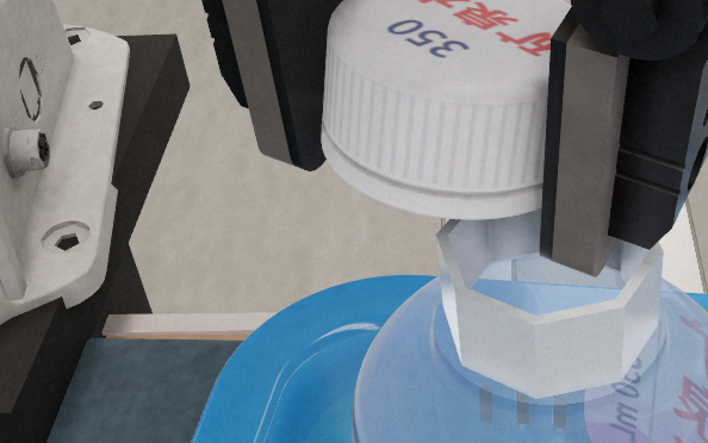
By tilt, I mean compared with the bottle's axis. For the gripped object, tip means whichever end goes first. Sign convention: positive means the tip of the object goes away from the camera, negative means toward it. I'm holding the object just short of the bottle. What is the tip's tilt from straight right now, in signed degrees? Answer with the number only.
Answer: -7
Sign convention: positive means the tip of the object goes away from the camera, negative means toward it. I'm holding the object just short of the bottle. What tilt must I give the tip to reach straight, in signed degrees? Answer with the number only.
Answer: 7
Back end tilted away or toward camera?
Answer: away
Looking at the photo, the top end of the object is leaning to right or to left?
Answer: right
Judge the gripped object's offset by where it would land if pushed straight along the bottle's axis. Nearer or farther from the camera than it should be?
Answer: farther
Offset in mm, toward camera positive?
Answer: -10 mm
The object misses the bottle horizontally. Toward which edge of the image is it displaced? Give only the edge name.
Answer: left
